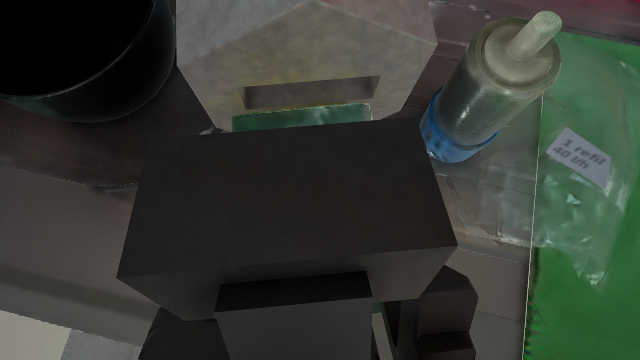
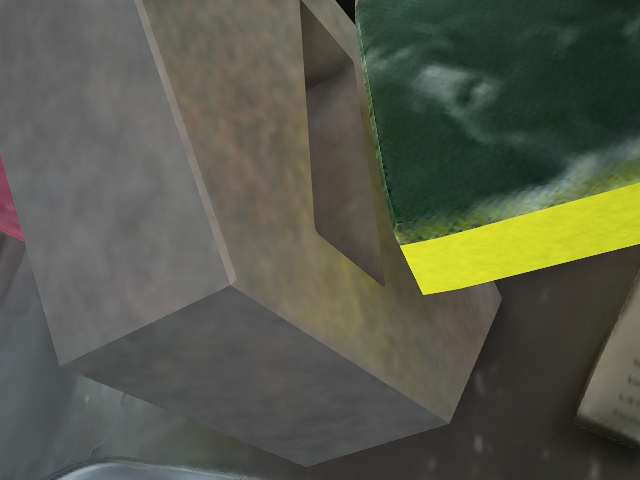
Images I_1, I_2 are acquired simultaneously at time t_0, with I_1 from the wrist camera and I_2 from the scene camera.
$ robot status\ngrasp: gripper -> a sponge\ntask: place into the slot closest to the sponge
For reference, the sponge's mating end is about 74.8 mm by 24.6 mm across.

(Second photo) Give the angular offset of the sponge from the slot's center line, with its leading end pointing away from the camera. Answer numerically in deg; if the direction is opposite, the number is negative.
-10
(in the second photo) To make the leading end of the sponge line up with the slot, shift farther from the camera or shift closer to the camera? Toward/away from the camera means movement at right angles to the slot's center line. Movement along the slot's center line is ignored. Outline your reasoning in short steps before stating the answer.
The second photo: leading end at (381, 134), slot at (338, 129)
The first photo: leading end at (300, 111), slot at (310, 93)
Let g be the gap along the axis, d the offset away from the second photo's camera, and s the offset downward in the second photo
s ≈ 5.7 mm
In the second photo it looks 8.0 mm out along the axis: 0.94 g + 0.34 d - 0.01 s = 8.0
In the first photo it looks -6.4 mm across the axis (right is positive): 0.71 d - 0.7 s = -6.4
Solving: g = 9.8 mm, d = -3.4 mm
=> Farther
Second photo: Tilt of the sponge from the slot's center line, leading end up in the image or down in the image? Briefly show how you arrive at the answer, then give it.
Leading end at (381, 134)
50 mm back along its center line: (613, 60)
If it were straight, that would be at (603, 15)
The difference has a component of 46.5 px down in the image
At about 5.04 px/mm, that's 46.5 / 5.04 = 9.2 mm
Its rear end leans asin(9.2 / 50) = 11° that way, so its leading end points up in the image
=> Up
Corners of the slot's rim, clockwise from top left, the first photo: (237, 87), (381, 75), (372, 98), (246, 109)
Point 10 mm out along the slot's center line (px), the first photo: (312, 109)
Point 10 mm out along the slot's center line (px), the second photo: (374, 109)
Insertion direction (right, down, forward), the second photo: [-0.81, 0.39, 0.43]
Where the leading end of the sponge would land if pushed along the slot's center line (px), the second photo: (345, 153)
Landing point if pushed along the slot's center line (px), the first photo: (299, 96)
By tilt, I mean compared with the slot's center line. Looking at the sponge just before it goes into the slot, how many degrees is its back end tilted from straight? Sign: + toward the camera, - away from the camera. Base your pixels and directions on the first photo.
-14°
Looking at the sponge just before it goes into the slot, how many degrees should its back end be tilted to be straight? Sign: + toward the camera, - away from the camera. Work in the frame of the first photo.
+14°
